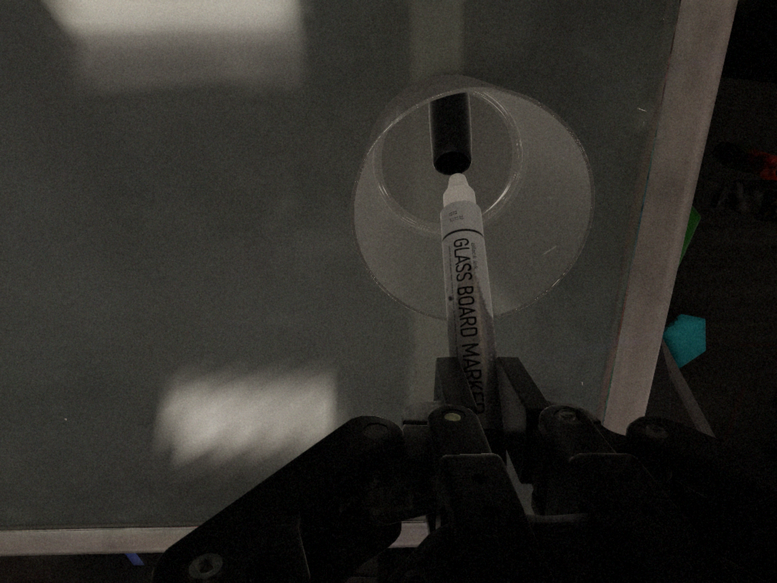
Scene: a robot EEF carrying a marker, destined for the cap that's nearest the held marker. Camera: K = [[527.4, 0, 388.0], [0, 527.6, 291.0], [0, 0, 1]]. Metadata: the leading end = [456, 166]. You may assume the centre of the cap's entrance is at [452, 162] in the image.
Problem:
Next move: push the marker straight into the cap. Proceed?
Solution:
Yes. It's lined up and straight, so slide it straight in.
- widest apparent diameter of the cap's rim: 33 px
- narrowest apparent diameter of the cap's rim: 22 px
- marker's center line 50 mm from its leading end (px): [465, 270]
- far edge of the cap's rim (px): [453, 173]
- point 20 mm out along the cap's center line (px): [454, 201]
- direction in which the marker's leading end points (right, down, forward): [0.00, -0.87, 0.50]
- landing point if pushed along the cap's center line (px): [456, 161]
